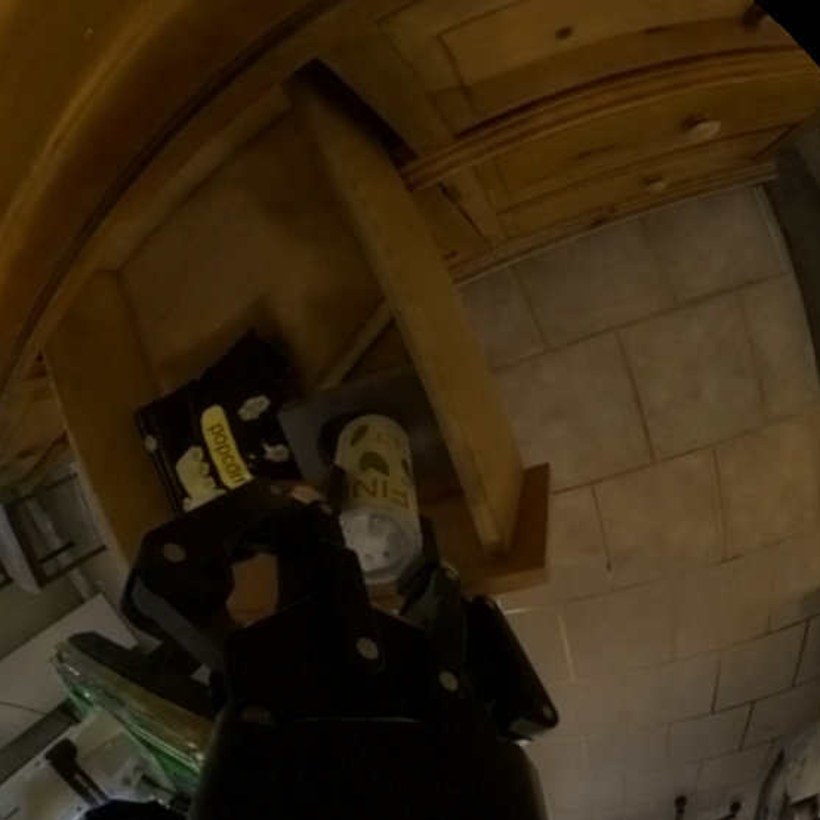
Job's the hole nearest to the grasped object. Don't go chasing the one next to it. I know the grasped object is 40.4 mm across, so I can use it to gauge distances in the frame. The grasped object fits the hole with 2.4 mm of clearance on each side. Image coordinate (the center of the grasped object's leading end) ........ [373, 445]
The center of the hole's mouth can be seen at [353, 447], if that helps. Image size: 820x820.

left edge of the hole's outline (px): [316, 441]
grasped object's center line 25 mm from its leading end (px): [372, 466]
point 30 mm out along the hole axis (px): [349, 469]
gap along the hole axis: 9.6 mm
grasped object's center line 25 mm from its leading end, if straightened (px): [371, 464]
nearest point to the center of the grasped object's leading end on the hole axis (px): [352, 453]
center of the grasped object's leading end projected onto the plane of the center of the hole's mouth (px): [374, 439]
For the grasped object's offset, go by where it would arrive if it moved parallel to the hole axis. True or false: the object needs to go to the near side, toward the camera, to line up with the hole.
False
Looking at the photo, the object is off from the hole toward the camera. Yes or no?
Yes
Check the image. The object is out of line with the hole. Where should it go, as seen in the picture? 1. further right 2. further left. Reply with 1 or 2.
2
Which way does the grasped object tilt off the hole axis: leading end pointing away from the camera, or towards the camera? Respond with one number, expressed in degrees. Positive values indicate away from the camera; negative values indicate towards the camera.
-2
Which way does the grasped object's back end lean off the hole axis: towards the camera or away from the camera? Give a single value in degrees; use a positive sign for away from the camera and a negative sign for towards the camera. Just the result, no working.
2
